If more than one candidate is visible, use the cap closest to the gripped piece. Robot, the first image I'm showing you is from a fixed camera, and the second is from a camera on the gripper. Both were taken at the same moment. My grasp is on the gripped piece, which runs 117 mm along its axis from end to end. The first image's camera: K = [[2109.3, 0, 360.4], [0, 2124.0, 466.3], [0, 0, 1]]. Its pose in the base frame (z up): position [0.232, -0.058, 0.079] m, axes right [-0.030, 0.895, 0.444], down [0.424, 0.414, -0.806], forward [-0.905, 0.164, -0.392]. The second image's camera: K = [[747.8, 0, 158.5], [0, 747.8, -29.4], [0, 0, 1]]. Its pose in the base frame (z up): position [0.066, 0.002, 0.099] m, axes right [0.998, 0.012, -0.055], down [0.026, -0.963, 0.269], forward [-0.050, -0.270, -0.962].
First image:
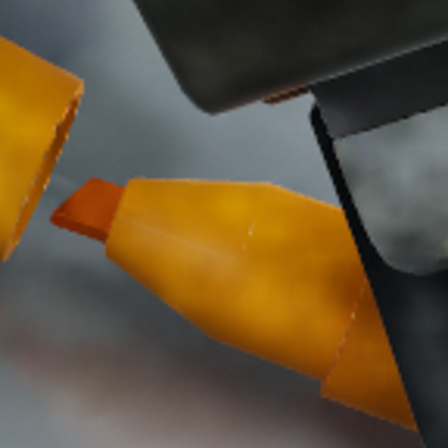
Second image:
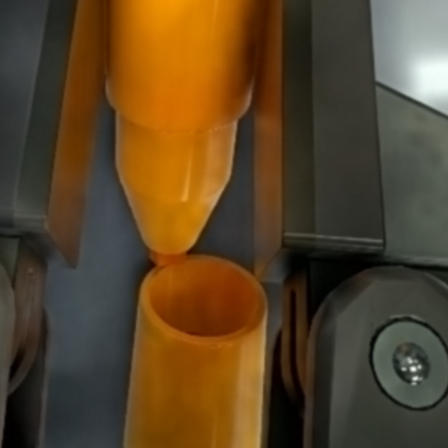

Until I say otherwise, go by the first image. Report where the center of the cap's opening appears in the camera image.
(44, 172)
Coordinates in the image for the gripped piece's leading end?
(57, 201)
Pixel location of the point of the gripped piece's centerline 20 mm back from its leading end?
(283, 283)
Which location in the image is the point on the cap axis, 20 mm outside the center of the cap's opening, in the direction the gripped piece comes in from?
(269, 276)
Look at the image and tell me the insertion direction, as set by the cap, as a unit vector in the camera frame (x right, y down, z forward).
[-0.90, -0.41, -0.12]
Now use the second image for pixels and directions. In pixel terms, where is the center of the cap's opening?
(203, 295)
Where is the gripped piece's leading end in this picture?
(170, 264)
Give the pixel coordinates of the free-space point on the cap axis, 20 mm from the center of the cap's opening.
(214, 155)
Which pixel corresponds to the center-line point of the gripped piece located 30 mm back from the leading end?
(184, 61)
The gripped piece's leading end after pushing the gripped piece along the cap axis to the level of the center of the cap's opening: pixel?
(170, 274)
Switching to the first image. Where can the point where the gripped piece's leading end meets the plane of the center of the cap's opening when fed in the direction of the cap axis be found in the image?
(40, 193)
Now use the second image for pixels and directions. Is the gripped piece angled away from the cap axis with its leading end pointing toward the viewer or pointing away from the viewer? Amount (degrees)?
Away, 5 degrees
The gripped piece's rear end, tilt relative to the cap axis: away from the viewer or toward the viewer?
Toward
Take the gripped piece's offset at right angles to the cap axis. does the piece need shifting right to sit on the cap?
yes
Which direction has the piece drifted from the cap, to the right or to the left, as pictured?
It has drifted to the left.
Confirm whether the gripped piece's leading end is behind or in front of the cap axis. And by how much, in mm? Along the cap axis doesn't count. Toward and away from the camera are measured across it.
Behind, 3 mm
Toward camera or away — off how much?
3 mm away from the camera.
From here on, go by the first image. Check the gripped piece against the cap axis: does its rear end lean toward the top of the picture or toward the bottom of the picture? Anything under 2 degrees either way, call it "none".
Up
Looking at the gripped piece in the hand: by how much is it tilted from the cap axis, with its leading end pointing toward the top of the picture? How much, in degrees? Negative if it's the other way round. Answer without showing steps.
-5
